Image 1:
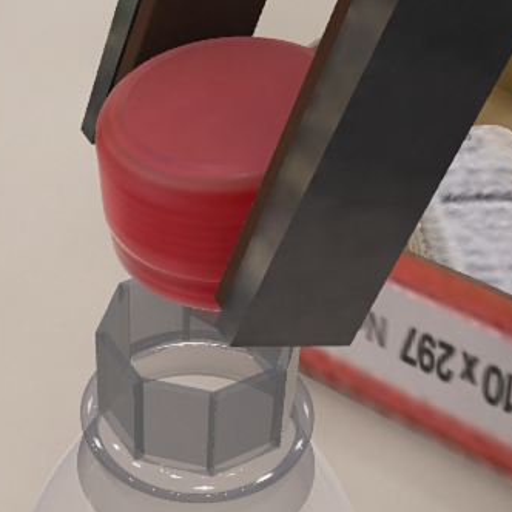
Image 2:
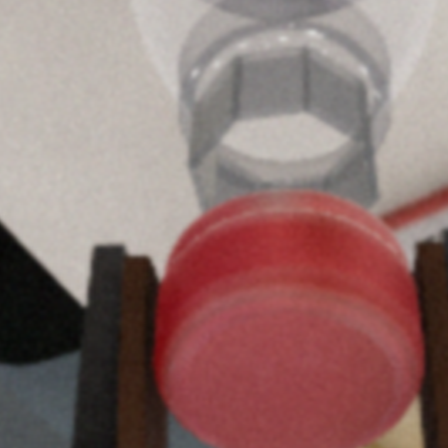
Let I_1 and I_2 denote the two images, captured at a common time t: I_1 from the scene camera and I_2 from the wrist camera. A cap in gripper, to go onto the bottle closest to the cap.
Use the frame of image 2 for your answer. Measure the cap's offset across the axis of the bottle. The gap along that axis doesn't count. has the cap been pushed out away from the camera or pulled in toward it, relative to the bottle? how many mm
pushed out away from the camera, 5 mm

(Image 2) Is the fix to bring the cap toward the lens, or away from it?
Toward the lens, 5 mm.

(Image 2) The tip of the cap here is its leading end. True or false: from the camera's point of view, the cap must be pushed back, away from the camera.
False

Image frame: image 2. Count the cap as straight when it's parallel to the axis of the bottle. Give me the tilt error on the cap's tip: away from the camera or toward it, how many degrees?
Away from the camera, 6°
